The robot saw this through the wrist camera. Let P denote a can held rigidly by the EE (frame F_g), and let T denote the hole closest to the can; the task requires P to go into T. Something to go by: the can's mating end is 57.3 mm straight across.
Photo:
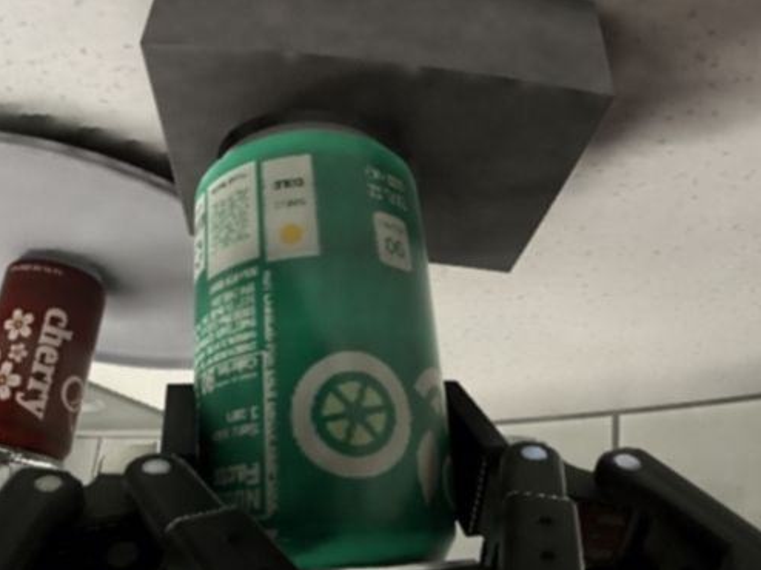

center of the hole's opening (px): [317, 173]
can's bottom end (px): [303, 173]
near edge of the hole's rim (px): [325, 110]
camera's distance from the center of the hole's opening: 20.5 cm
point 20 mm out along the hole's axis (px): [310, 233]
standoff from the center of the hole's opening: 9.0 mm
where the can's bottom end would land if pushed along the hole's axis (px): [307, 146]
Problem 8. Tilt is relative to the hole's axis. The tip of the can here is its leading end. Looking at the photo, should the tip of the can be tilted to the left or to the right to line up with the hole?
To the right.
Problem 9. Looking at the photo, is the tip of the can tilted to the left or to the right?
To the left.
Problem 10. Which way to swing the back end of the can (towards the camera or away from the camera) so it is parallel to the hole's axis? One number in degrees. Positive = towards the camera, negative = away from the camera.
-1
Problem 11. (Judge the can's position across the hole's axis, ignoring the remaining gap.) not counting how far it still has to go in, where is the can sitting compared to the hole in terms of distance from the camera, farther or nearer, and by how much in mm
nearer, 12.7 mm
